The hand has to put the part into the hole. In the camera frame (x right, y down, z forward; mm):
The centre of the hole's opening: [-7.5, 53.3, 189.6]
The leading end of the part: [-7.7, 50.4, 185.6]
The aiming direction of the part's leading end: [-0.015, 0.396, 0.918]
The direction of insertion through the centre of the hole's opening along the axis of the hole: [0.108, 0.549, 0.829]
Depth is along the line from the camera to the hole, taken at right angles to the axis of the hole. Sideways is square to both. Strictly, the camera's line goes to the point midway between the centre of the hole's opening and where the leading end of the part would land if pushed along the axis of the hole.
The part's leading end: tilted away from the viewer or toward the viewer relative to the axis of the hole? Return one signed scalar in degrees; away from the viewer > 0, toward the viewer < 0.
12
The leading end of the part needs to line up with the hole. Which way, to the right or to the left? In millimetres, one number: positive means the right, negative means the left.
0
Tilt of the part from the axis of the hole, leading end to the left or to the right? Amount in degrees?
2 degrees left
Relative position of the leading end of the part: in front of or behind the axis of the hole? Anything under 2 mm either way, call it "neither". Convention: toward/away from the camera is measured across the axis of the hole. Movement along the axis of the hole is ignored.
neither
